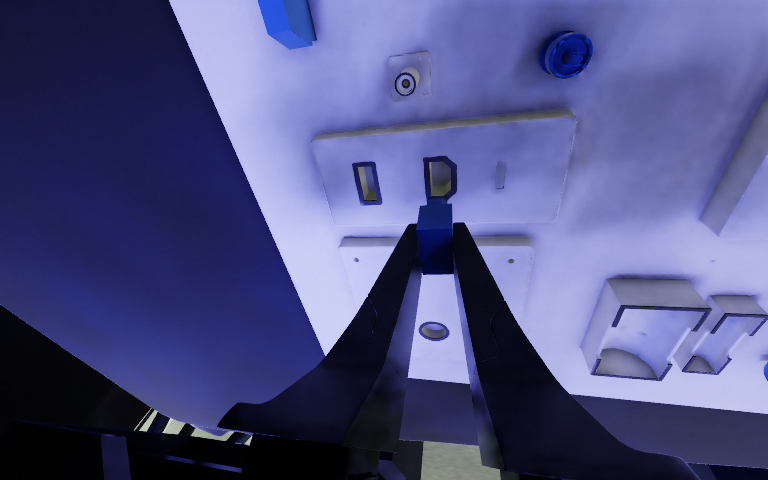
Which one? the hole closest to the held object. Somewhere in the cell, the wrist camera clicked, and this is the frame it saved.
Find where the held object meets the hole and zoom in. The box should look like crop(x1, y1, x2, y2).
crop(370, 150, 500, 280)
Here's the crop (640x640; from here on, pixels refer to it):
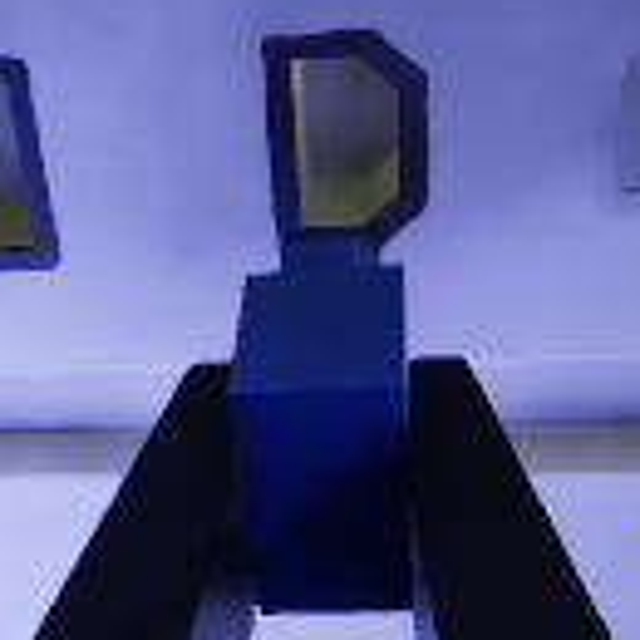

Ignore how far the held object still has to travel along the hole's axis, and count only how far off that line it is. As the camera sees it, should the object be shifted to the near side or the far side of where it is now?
the near side

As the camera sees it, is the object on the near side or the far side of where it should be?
the far side
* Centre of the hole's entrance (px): (347, 146)
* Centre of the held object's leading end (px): (338, 311)
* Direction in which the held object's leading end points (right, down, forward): [0.17, -0.60, 0.78]
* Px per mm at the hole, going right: 10.3
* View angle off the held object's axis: 32 degrees
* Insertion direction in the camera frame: [0.19, -0.59, 0.78]
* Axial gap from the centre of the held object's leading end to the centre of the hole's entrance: 26 mm
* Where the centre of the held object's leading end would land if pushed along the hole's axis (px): (349, 173)
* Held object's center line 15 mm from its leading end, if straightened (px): (330, 411)
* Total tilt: 1 degree
